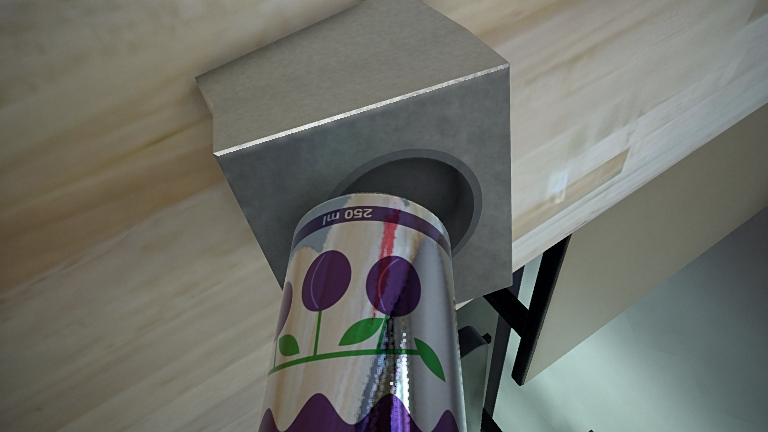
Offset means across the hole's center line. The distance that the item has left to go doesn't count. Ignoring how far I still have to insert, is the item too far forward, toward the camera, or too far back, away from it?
It's too far forward.

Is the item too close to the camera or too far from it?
Too close

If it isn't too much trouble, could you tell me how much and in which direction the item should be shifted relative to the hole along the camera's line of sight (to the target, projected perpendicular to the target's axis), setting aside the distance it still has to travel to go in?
7 mm away from the camera

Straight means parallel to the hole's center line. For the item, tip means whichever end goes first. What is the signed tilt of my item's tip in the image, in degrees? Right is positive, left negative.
18.4°

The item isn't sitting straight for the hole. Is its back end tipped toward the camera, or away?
Away

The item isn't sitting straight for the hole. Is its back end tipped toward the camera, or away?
Away

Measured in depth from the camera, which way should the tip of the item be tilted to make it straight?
Away from the camera

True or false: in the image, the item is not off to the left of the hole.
False

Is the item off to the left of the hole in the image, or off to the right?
It's off to the left.

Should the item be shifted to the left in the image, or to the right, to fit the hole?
It should be shifted to the right.
